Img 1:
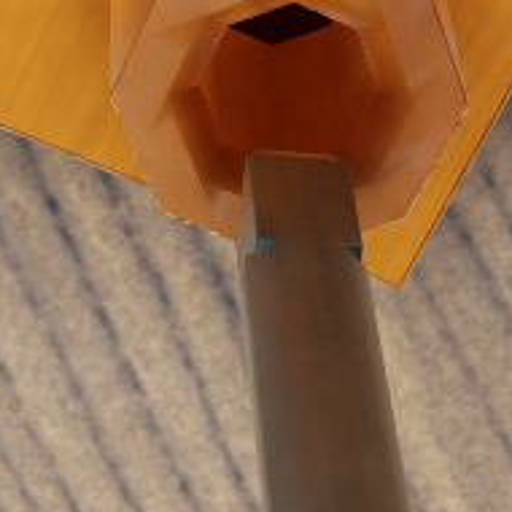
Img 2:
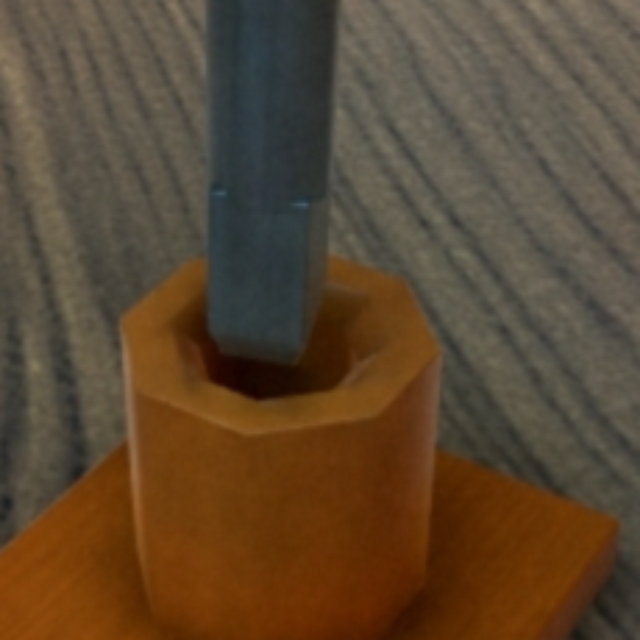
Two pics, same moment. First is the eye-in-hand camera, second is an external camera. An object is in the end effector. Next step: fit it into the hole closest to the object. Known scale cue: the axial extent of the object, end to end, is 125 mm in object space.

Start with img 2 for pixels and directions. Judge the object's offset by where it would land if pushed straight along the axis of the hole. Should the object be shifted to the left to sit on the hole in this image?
No
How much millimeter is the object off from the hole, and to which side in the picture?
0.9 mm to the left
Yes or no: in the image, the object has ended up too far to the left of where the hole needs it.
Yes
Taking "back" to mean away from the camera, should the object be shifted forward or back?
back
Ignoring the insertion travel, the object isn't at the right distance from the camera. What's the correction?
Move it farther from the camera.
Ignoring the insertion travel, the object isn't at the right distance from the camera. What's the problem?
It's too close to the camera.
